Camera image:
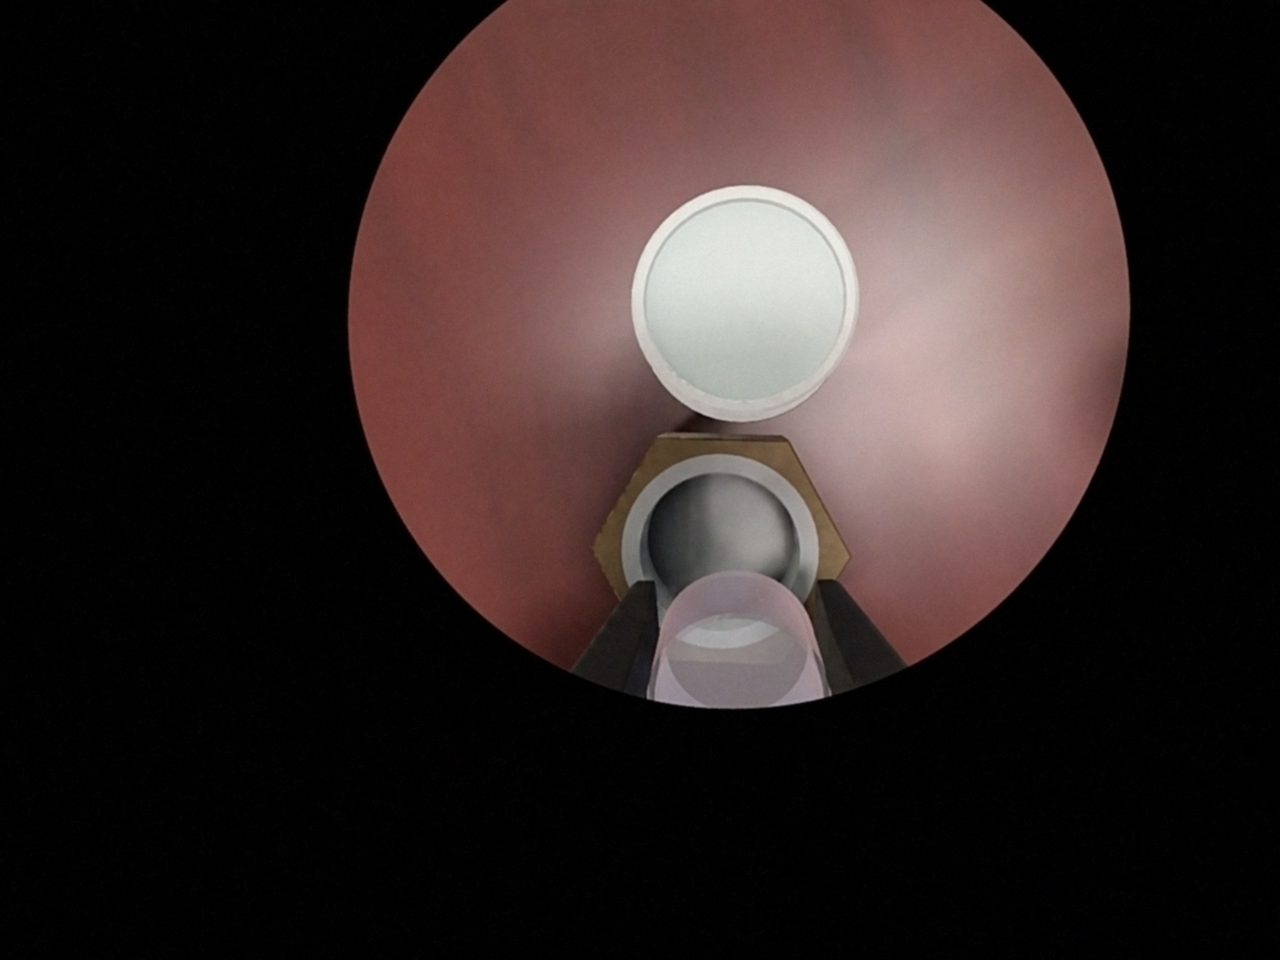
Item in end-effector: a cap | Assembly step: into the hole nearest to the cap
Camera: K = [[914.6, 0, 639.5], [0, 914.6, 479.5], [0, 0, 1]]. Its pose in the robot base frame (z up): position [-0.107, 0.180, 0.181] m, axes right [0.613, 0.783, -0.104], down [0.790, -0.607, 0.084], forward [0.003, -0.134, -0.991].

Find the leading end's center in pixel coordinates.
x=736, y=645

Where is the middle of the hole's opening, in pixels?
x=719, y=552

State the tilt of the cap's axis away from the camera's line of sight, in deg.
18 deg

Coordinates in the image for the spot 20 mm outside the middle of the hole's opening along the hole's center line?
x=716, y=573

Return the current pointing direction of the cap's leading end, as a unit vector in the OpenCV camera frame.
[0.09, -0.14, 0.99]

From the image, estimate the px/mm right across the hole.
5.8

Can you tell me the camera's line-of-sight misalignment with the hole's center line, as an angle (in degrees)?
9 deg

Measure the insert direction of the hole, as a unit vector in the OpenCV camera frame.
[0.10, -0.08, 0.99]

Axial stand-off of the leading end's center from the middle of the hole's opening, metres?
Hard to tell when looking along the axis: probably 0.0000 to 0.0160 m. A side view would help.

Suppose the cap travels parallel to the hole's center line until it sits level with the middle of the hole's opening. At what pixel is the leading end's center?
x=736, y=630

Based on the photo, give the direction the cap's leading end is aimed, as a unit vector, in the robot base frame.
[-0.05, 0.03, -1.00]

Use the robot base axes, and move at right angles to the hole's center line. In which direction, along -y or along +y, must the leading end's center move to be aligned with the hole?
+y

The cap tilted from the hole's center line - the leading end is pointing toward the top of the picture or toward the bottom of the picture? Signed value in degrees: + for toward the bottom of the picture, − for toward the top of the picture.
-3

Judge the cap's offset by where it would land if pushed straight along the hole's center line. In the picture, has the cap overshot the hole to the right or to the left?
It has overshot to the right.

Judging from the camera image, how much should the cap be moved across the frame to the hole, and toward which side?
3.1 mm toward the left

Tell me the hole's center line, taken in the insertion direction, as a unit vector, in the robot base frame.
[0.00, 0.00, -1.00]

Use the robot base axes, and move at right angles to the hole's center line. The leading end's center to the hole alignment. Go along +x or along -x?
-x

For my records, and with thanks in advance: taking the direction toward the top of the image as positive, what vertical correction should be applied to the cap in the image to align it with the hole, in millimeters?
+13.7 mm

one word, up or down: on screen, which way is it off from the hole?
down

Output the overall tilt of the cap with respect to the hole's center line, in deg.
3 deg
